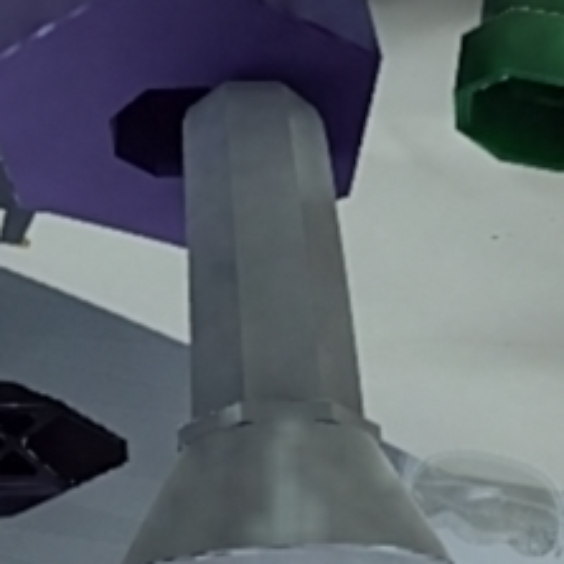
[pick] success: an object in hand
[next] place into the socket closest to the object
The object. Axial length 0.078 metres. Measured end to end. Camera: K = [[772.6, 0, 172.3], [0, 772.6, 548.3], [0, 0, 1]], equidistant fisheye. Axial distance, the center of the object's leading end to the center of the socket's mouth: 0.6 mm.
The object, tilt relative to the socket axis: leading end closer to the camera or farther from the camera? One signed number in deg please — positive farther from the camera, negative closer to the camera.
+1
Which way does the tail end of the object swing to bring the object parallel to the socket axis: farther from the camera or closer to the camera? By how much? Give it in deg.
1 degree farther
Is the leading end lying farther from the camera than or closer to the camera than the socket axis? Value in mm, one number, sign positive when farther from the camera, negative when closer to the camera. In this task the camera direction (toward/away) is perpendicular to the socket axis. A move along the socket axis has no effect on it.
-2.8
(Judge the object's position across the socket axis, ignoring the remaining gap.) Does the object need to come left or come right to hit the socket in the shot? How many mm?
Left, 12.0 mm
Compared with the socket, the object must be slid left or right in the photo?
Left
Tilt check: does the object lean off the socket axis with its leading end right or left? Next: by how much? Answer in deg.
0 degrees
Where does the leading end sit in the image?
(250, 123)
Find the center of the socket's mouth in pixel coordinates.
(180, 135)
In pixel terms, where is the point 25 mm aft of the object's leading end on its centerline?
(261, 238)
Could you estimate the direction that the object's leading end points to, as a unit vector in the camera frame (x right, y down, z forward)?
[-0.01, -0.97, 0.24]
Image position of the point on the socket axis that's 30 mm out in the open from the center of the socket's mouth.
(182, 277)
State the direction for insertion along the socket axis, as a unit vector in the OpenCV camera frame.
[-0.01, -0.98, 0.21]
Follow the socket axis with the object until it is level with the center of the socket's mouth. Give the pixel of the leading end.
(250, 121)
